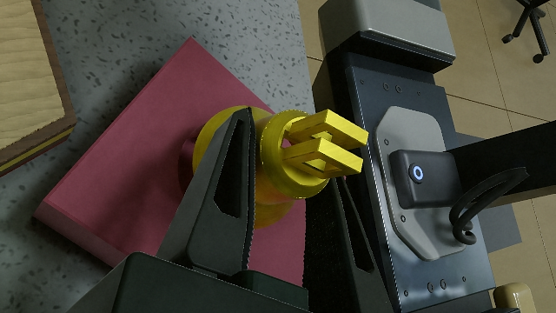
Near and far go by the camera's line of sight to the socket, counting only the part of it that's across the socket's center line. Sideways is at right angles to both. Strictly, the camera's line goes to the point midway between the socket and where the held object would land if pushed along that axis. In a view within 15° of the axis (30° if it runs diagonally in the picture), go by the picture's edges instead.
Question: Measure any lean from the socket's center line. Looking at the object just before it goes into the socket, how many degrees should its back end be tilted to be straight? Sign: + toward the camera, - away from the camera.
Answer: -6°

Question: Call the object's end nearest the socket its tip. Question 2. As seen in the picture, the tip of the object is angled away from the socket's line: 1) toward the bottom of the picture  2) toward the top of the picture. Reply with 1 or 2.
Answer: 2

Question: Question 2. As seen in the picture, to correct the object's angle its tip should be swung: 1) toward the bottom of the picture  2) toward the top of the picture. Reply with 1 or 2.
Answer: 1

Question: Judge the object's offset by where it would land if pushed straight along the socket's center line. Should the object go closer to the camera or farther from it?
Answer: Farther

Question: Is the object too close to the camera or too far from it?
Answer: Too close

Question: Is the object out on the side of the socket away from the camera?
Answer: No
